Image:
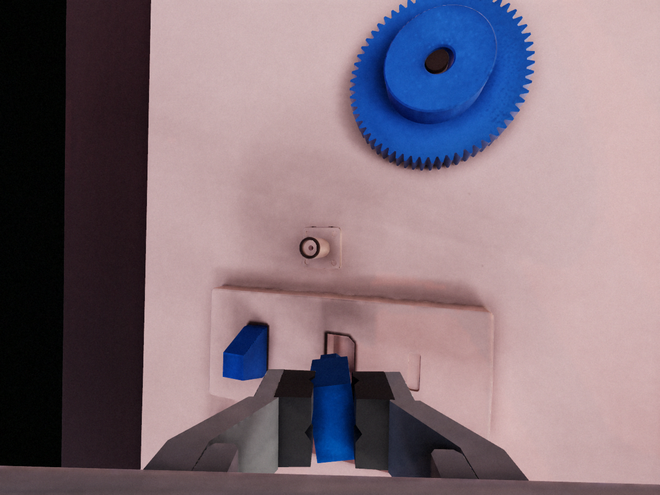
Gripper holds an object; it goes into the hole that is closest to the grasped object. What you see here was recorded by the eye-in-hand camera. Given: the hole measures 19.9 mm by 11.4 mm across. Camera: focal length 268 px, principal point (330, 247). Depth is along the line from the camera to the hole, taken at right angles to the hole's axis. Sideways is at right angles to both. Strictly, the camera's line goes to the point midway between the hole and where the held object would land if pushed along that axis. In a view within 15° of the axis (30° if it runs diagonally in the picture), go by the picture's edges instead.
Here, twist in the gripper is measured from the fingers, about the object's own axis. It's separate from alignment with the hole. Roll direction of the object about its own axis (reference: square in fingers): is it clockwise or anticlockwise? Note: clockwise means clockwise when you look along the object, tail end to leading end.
Anticlockwise

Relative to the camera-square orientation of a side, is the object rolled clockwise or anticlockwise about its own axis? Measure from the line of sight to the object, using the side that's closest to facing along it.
Anticlockwise

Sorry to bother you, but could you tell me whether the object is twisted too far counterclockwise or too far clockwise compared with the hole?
Counterclockwise

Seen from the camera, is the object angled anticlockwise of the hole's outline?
Yes

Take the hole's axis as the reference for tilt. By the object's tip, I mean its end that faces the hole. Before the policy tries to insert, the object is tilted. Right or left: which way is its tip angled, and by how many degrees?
Left, 14 degrees

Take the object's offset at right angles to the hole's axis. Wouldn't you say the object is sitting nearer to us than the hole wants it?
No

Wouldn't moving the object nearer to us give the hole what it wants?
Yes
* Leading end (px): (334, 375)
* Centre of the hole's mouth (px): (339, 360)
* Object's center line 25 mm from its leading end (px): (333, 423)
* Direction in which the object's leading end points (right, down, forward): [0.02, -0.03, 1.00]

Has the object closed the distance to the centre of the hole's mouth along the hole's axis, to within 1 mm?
No
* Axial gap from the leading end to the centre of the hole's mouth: 9.5 mm
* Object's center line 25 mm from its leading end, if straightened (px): (310, 418)
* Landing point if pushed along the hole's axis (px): (340, 364)
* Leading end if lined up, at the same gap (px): (333, 371)
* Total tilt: 15°
